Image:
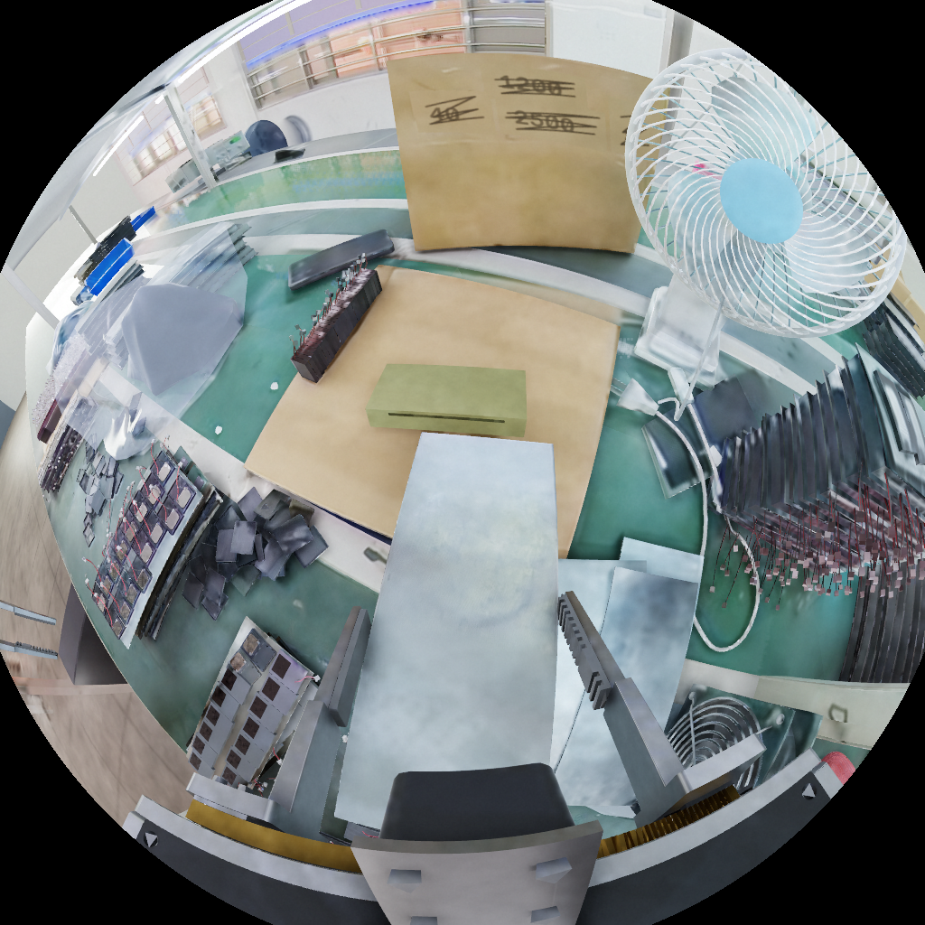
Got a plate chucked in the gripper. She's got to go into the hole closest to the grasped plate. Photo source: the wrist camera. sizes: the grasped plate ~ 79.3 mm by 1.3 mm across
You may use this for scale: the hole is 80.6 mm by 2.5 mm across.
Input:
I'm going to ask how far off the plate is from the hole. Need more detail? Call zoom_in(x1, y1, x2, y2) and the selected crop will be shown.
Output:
zoom_in(250, 260, 760, 770)
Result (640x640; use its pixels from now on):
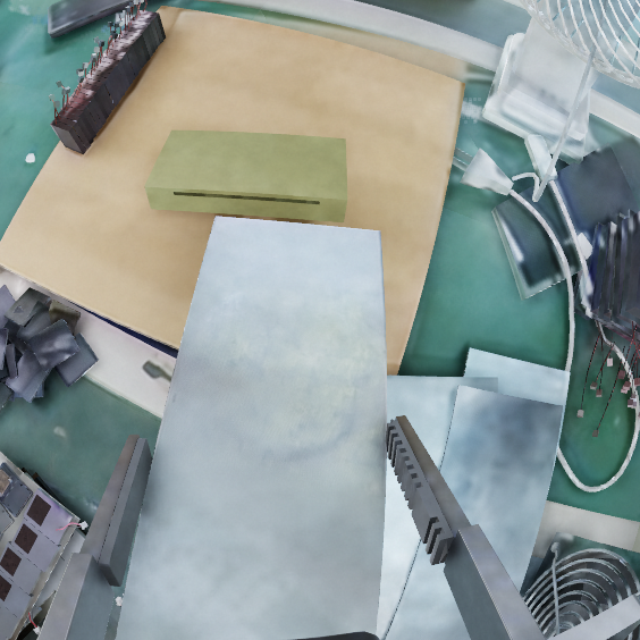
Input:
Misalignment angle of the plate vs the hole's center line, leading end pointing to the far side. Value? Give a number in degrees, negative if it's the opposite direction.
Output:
0
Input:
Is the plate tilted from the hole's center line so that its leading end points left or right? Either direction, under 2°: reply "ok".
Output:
ok
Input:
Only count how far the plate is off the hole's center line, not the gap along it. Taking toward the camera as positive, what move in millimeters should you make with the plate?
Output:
-15 mm
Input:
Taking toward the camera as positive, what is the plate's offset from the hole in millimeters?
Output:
15 mm
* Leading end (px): (297, 223)
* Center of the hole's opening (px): (244, 197)
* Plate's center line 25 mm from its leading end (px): (293, 264)
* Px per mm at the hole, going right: 1.8
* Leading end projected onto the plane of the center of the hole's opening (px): (301, 185)
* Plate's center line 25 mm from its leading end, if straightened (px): (293, 264)
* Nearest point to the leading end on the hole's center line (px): (236, 234)
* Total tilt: 0°
